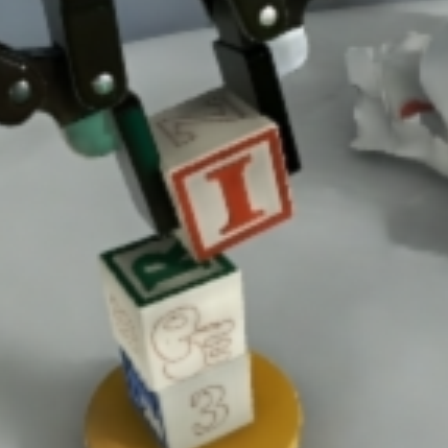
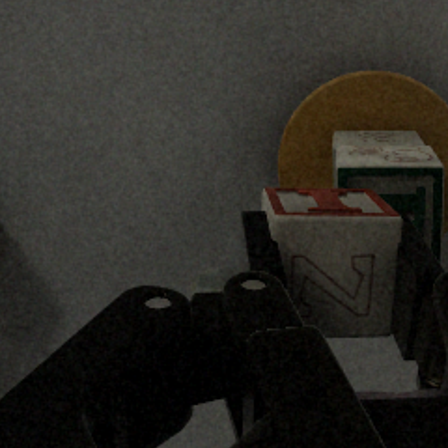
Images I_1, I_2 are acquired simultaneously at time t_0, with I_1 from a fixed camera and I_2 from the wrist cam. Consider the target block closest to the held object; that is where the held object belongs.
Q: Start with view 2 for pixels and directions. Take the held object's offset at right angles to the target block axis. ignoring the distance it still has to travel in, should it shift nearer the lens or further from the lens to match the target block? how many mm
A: nearer the lens, 3.9 mm
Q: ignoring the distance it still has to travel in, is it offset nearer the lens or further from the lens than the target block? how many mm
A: further from the lens, 3.9 mm
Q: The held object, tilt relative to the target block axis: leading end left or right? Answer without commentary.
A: left
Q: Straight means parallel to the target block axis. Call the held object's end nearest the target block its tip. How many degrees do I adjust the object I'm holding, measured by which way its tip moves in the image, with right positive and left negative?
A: 11°
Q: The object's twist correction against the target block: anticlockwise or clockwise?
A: The twist correction is anticlockwise.
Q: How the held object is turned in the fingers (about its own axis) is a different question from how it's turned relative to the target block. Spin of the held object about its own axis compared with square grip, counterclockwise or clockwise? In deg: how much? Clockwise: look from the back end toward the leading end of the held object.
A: 0°
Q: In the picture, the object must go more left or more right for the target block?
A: More right
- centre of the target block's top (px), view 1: [166, 261]
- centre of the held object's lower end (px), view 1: [223, 213]
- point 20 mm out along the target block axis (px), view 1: [158, 197]
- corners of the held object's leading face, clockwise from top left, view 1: [156, 210], [245, 168], [296, 217], [197, 265]
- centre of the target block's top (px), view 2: [390, 218]
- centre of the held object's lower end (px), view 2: [315, 241]
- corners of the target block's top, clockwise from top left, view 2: [334, 165], [445, 164], [441, 270], [336, 270]
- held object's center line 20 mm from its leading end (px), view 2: [328, 265]
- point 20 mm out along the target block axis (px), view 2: [395, 242]
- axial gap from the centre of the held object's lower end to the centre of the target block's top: 5.4 mm
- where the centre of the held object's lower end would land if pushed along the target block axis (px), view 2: [316, 235]
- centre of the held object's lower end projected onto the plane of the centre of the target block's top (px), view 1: [224, 229]
